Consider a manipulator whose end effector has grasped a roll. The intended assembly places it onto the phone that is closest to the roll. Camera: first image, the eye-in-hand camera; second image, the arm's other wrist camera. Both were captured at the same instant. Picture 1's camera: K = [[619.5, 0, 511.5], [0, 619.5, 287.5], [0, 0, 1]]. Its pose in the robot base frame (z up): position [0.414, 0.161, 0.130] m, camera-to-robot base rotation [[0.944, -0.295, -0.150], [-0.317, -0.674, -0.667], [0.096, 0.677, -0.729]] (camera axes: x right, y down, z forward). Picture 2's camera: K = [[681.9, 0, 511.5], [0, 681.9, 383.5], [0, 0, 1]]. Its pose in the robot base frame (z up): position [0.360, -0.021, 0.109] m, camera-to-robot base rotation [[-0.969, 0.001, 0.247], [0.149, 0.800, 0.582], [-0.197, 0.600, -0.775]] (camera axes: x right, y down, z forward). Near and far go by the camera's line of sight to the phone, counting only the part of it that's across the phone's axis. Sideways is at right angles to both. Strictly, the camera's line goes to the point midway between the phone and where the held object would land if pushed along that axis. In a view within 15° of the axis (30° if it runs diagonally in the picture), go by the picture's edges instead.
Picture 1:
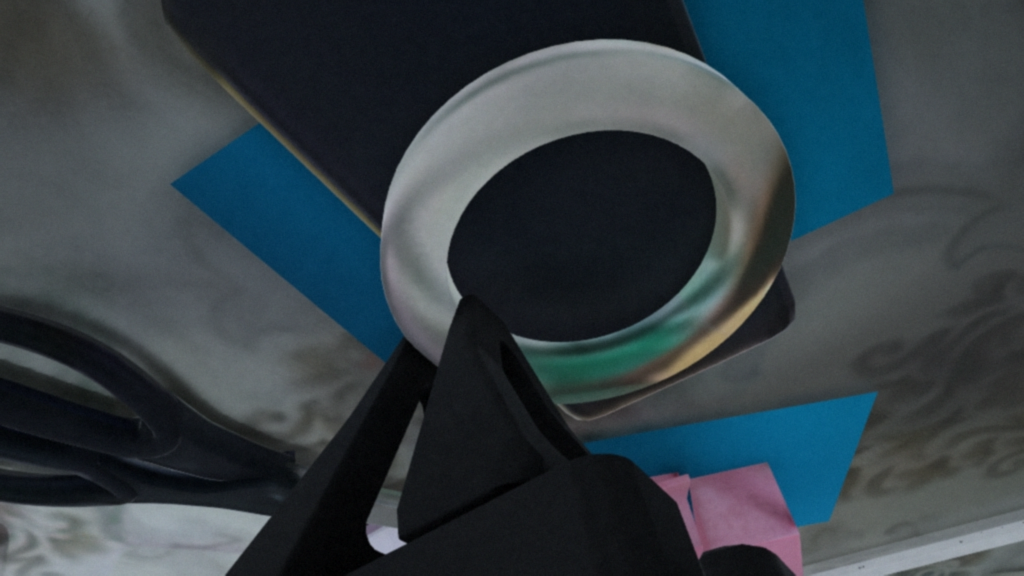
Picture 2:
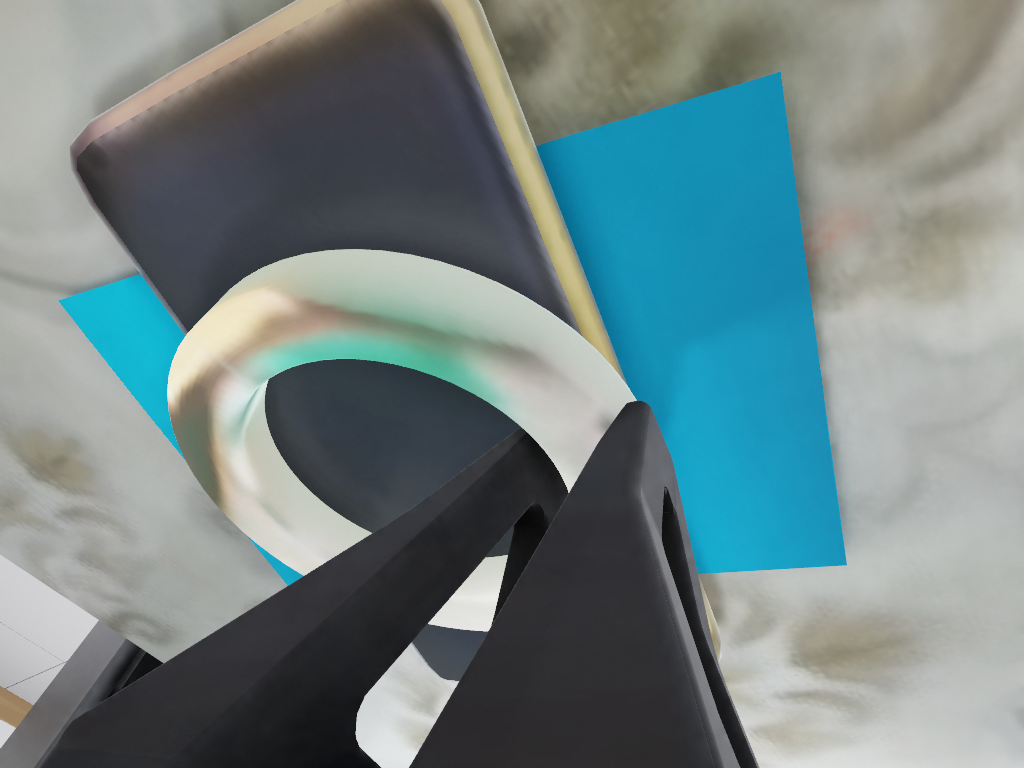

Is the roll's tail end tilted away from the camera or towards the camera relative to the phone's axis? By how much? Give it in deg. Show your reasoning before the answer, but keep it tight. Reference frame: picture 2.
Leading end at (418, 458)
10 mm back along its center line: (401, 497)
If it were straight, that would be at (402, 495)
The difference has a component of 2.7 px away from the camera
At about 3.46 px/mm, that's 2.7 / 3.46 = 0.8 mm
Its tail end leans asin(0.8 / 10) = 5° that way, so its leading end points towards the camera
=> 5° away
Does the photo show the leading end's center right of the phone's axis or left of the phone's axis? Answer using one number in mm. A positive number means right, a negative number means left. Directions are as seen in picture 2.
-4.0
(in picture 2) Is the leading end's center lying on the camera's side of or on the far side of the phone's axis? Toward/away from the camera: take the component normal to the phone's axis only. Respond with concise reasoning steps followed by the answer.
Picture 2: leading end at (418, 458), phone at (439, 461)
Picture 1: leading end at (582, 242), phone at (567, 207)
Let g be the gap along the axis, d the offset away from picture 2's camera, and s the offset to the right in picture 2
s ≈ -4.0 mm
In picture 2 it looks 0.8 mm out along the axis: 0.74 g + 0.68 d + 0.01 s = 0.8
In picture 1 it looks 8.9 mm out along the axis: 0.6 g - 0.71 d - 0.36 s = 8.9
Solving: g = 6.1 mm, d = -5.4 mm
=> Camera's side
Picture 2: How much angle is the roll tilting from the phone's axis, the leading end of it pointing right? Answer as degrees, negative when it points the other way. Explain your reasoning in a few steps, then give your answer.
Leading end at (418, 458)
10 mm back along its center line: (401, 497)
If it were straight, that would be at (402, 495)
The difference has a component of 0.5 px left
At about 5.42 px/mm, that's 0.5 / 5.42 = 0.1 mm
Its tail end leans asin(0.1 / 10) = 1° that way, so its leading end points right
=> +1
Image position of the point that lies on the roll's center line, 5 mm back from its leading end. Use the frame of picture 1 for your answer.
(586, 254)
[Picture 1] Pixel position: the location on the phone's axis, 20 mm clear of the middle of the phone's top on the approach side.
(582, 261)
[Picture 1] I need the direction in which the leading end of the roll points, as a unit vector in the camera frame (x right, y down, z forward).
[-0.12, -0.62, 0.78]
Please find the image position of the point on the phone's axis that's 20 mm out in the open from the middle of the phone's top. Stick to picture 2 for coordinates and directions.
(409, 535)
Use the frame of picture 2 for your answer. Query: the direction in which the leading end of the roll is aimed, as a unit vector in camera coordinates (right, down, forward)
[0.23, -0.65, 0.72]
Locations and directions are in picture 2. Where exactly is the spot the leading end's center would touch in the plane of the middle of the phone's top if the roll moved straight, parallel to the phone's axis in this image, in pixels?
(427, 437)
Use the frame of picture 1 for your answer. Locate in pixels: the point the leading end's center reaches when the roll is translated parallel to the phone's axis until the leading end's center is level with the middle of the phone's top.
(577, 226)
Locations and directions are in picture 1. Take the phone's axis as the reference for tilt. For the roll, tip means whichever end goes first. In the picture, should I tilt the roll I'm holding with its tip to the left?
No
